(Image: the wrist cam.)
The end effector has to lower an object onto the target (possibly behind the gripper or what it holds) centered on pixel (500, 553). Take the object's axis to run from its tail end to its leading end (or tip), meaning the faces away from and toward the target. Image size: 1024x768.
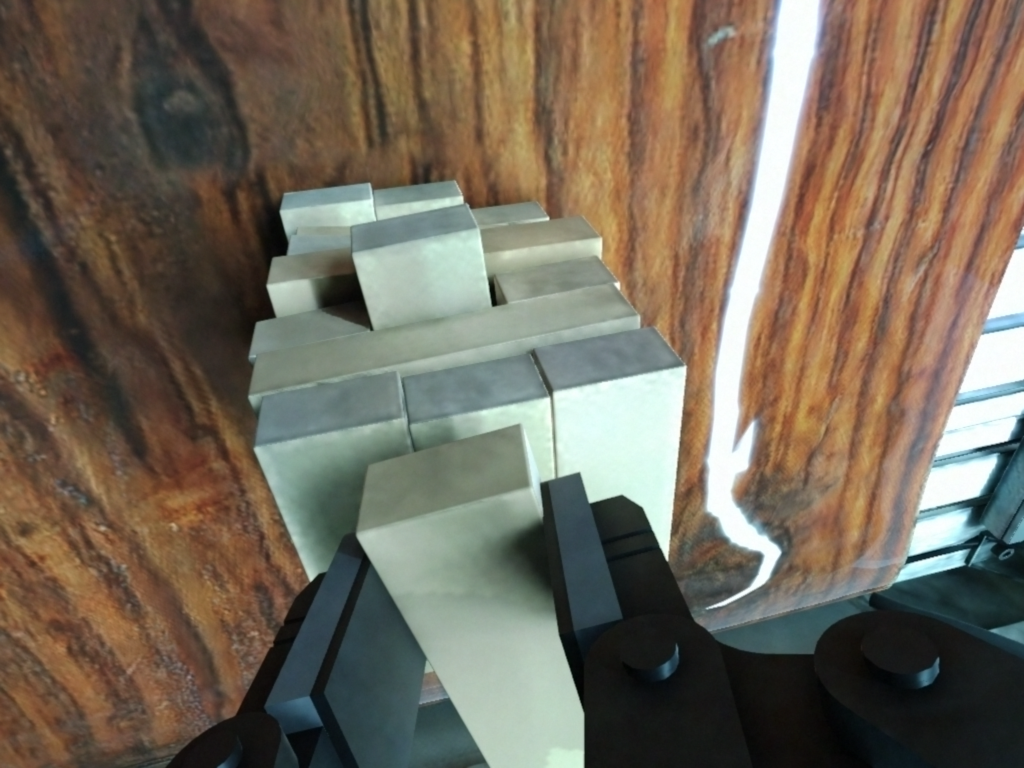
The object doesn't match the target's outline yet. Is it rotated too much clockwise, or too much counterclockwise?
It's rotated too much counterclockwise.
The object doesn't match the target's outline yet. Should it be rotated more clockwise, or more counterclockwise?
It should be rotated more clockwise.
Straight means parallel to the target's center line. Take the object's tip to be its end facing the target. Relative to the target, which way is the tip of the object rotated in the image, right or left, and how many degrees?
Right, 7 degrees
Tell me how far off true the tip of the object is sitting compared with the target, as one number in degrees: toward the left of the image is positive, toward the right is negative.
-7°
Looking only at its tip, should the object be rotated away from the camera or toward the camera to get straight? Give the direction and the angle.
Toward the camera, 4°
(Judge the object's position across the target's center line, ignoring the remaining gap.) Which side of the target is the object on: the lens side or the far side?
the lens side
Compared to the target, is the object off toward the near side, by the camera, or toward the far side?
Toward the near side, 5 mm.
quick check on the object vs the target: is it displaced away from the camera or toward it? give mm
toward the camera, 5 mm
